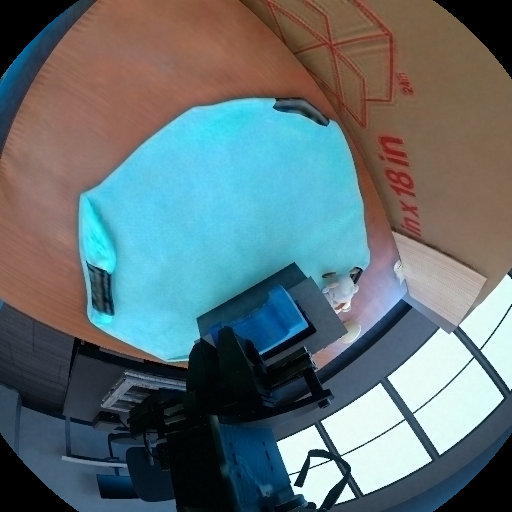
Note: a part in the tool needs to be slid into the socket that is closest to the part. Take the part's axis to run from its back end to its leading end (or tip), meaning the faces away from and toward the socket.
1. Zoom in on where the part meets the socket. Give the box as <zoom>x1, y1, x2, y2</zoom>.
<zoom>180, 240, 350, 410</zoom>
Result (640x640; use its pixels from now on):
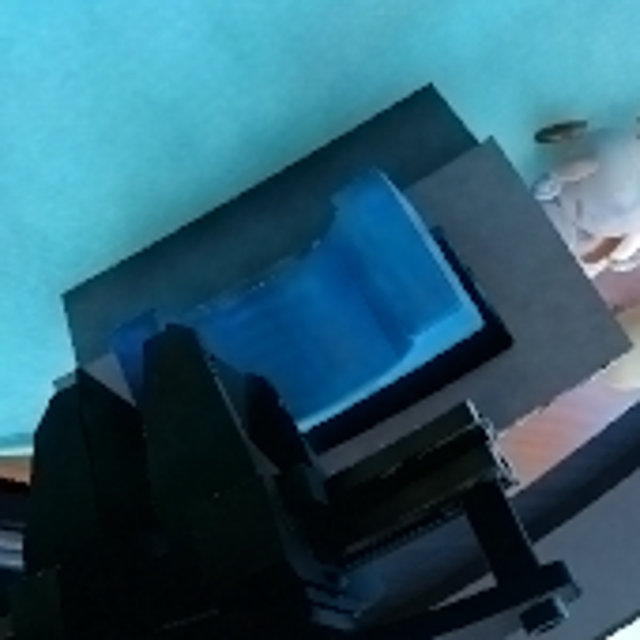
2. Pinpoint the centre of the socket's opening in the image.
[351, 356]
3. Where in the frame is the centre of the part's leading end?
[324, 341]
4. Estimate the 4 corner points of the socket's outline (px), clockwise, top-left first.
[195, 360], [440, 222], [516, 344], [256, 487]
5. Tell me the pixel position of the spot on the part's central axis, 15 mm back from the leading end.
[299, 333]
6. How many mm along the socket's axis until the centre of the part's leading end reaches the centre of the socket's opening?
Unclear from nearly end-on: probably 0 to 13 mm. A side view would help.
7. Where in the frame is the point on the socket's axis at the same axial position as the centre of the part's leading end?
[344, 352]
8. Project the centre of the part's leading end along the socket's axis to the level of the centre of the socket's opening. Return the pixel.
[331, 346]
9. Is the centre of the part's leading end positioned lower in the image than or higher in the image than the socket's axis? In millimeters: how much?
2.4 mm higher
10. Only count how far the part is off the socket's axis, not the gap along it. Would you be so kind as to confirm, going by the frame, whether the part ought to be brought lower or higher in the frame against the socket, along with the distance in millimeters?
Lower, 2.4 mm
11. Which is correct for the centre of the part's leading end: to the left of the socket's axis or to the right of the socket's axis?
left
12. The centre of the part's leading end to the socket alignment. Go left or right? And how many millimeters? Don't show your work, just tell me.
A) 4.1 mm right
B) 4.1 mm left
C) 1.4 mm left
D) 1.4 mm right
A
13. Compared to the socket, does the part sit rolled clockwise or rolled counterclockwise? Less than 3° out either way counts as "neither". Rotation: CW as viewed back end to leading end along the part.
neither
